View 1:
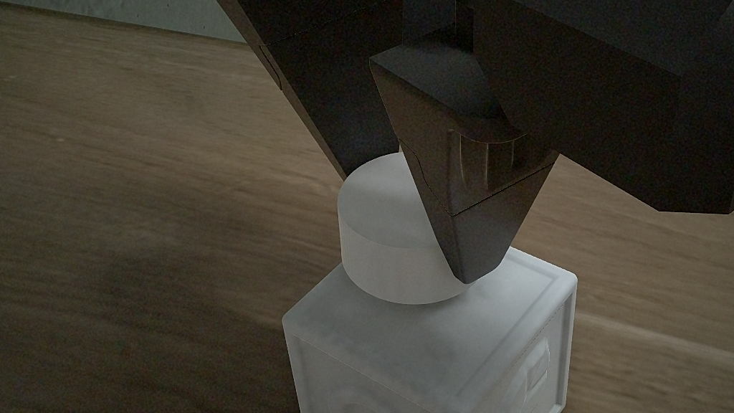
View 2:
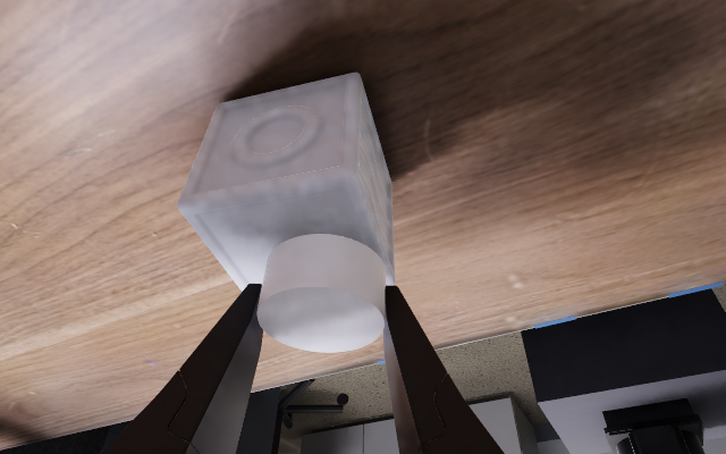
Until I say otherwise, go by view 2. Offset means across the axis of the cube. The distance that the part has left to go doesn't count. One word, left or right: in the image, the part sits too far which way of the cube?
right
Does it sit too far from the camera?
Yes.
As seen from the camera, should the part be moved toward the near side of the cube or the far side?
near
